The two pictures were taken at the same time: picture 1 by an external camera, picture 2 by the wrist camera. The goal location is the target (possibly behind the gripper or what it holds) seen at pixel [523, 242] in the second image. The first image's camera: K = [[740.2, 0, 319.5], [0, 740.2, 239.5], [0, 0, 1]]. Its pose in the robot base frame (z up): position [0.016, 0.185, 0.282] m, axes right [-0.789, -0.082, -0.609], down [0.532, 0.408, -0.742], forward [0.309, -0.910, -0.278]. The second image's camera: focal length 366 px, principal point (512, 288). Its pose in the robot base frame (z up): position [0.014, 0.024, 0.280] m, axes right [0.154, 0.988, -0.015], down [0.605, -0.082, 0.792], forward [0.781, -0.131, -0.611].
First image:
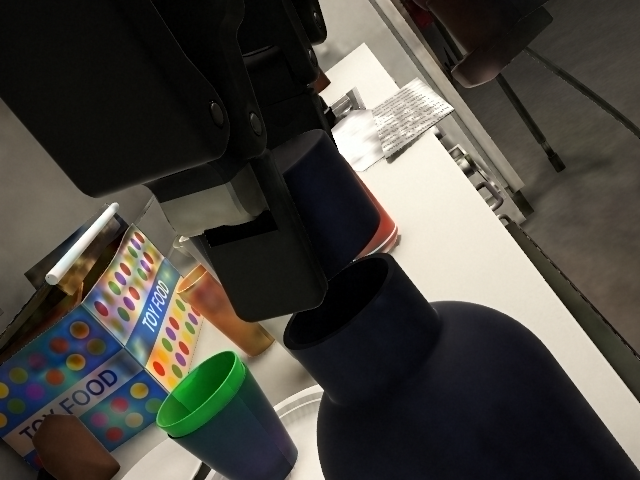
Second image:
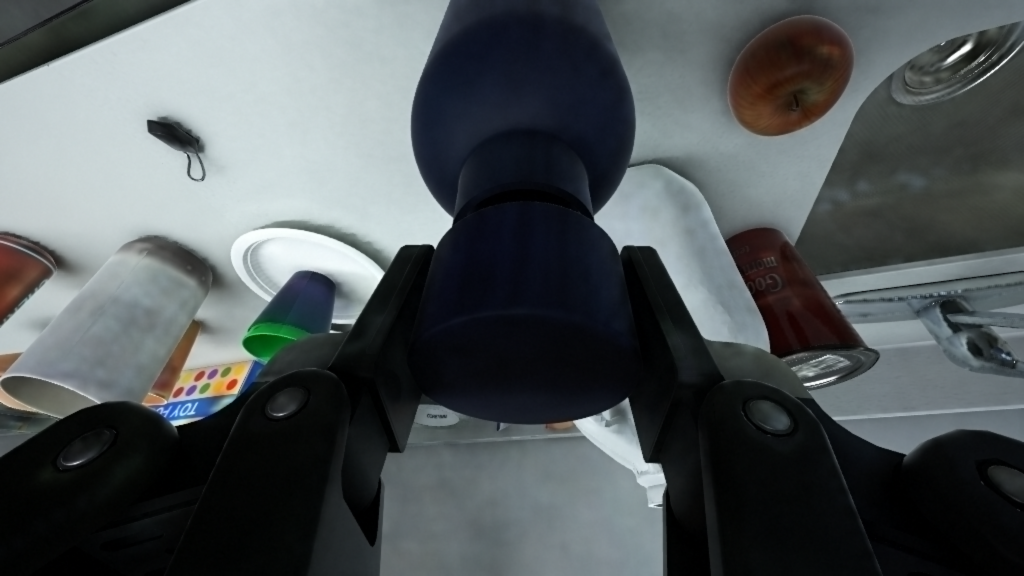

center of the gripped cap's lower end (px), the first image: (311, 260)
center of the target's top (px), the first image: (337, 299)
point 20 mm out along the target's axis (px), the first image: (289, 242)
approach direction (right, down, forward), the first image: [0.61, 0.74, 0.28]
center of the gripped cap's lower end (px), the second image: (525, 277)
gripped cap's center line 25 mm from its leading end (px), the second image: (522, 376)
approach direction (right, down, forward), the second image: [0.02, -0.79, 0.61]
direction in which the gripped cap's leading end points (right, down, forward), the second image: [0.04, -0.75, 0.66]
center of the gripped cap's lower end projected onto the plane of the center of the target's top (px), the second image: (525, 237)
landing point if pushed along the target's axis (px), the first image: (342, 297)
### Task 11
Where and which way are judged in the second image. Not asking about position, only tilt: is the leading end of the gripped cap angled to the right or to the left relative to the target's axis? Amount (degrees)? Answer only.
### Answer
right, 1°
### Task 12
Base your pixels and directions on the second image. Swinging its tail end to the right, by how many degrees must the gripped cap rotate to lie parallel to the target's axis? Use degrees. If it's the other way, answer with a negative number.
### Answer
1
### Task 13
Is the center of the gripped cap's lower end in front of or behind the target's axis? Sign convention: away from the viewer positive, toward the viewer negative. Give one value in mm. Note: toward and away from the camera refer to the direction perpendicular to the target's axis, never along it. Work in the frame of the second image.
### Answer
-1.7
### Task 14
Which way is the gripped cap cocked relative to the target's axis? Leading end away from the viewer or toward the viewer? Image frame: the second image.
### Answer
away
